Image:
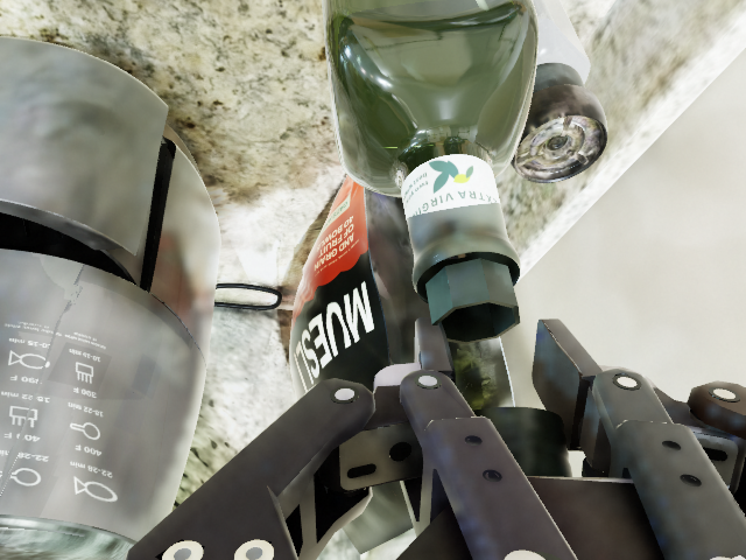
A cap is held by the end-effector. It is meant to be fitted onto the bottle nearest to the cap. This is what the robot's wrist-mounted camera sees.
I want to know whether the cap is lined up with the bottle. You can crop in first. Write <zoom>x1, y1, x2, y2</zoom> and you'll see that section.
<zoom>400, 240, 630, 470</zoom>
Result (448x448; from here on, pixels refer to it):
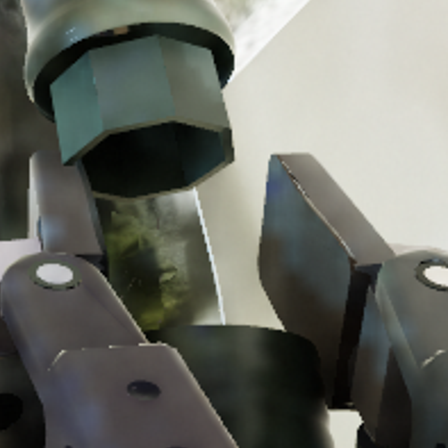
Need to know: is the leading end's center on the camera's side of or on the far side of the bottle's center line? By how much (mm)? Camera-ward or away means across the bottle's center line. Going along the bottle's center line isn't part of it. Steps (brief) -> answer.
Leading end at (197, 360), bottle at (150, 161)
Gap along the axis ≈ 28.4 mm
Pushed straight on, it lands at (157, 173)
Its miss has a component of 13.0 px away from the camera
Scale that way ≈ 3.1 px/mm
Offset = 13.0 / 3.1 = 4.2 mm
Answer: far side, 4.2 mm
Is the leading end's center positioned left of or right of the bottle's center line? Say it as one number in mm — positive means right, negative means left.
0.6
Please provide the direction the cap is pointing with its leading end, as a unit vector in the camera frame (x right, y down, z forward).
[0.01, -0.86, 0.51]
